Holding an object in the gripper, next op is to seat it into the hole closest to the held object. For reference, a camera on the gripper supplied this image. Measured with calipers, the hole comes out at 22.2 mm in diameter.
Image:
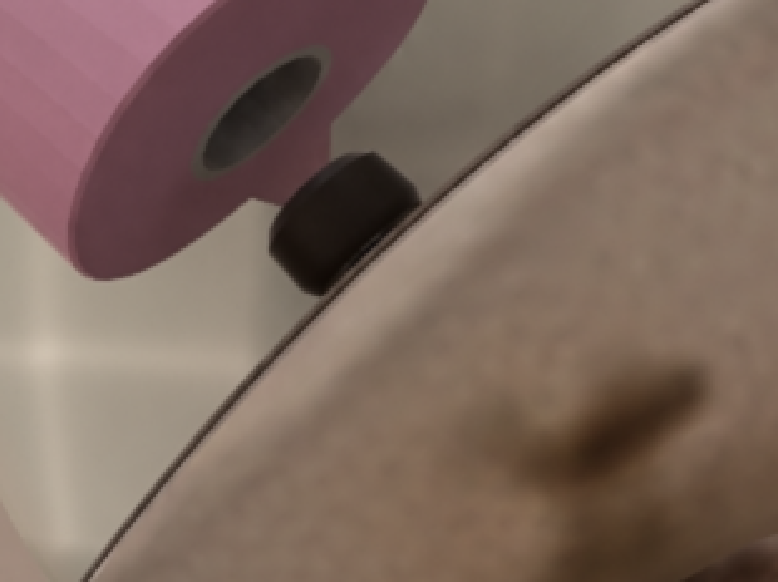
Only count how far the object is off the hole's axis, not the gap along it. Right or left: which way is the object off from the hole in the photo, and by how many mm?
Left, 4 mm
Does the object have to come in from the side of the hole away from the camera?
No
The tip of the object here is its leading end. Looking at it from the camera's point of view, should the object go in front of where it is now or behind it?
behind
